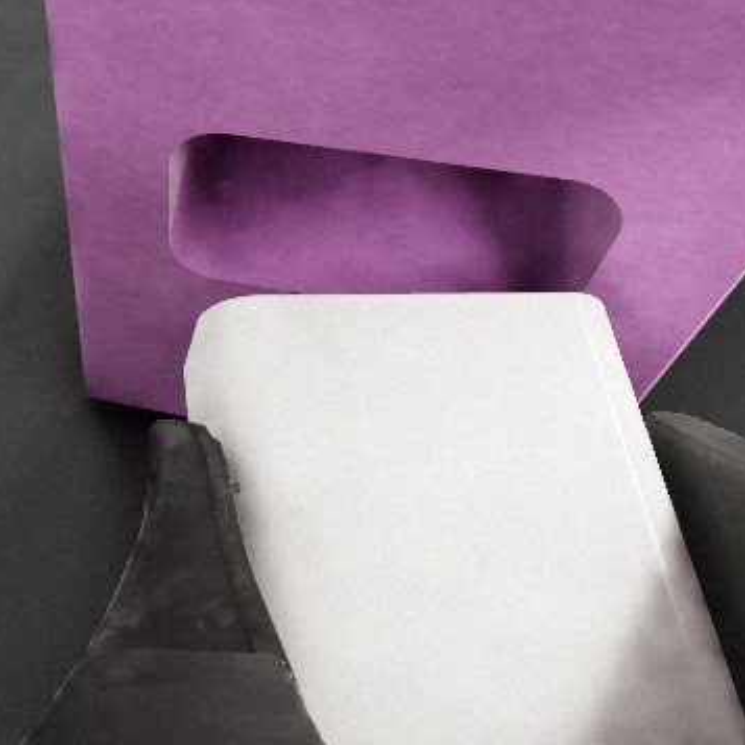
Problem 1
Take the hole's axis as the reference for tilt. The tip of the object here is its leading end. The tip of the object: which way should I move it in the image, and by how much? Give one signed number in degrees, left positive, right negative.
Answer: -13°
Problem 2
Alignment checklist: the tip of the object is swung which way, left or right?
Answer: left
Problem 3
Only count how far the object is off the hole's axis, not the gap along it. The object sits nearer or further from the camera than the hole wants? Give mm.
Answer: Further, 12 mm.
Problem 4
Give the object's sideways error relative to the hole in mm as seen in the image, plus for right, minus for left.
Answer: +1 mm
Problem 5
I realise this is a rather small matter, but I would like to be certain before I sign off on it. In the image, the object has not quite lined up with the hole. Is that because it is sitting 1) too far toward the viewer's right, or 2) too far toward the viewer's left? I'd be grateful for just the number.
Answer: 1
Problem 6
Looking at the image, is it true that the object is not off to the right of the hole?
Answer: No
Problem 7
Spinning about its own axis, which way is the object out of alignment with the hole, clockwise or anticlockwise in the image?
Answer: It's out clockwise.
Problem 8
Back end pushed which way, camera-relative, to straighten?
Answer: Toward the camera.
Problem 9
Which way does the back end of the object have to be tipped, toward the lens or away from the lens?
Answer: Toward the lens
